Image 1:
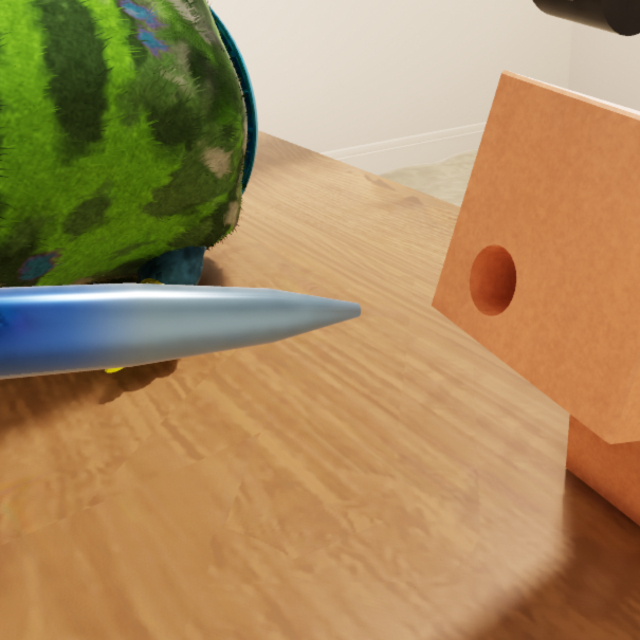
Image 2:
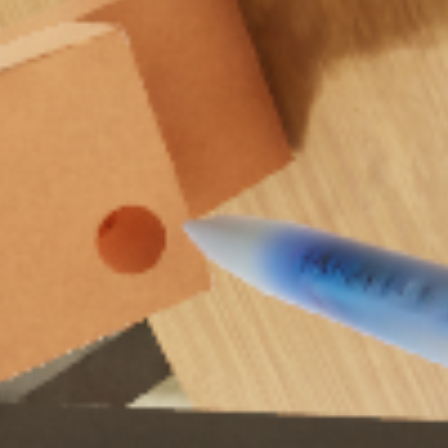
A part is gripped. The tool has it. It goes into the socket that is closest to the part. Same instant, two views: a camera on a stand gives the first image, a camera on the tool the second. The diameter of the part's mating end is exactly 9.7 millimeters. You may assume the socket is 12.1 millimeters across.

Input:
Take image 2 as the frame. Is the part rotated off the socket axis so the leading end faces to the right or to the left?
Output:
Left
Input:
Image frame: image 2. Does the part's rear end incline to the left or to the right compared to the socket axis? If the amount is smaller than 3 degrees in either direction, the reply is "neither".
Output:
Right
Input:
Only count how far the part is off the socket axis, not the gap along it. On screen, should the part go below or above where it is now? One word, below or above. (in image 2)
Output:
below
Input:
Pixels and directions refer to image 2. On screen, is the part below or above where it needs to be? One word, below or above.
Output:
above
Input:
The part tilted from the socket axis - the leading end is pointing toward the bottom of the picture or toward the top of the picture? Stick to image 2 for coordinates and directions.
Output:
Down
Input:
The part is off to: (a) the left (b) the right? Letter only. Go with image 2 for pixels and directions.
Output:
b
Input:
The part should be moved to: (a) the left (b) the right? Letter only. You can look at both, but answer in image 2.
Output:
a
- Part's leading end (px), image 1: (357, 310)
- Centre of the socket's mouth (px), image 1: (492, 280)
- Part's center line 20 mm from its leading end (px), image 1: (216, 319)
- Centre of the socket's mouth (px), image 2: (131, 240)
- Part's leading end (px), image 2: (189, 226)
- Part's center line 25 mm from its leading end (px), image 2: (265, 252)
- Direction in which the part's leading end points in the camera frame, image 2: [-0.51, -0.20, 0.83]
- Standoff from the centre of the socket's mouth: 0.0290 m
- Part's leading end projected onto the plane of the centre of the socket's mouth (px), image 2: (136, 197)
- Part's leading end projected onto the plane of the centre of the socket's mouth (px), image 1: (509, 315)
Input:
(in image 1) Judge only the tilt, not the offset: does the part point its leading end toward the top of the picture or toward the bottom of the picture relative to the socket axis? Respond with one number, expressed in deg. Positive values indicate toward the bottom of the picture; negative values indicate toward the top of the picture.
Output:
-5
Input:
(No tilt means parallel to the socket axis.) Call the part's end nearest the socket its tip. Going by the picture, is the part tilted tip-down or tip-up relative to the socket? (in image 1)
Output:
tip-up
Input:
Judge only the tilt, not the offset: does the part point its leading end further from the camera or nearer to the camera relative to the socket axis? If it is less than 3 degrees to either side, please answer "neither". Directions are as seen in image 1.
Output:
neither
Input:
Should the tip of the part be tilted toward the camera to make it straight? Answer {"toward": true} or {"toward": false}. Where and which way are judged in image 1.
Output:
{"toward": false}
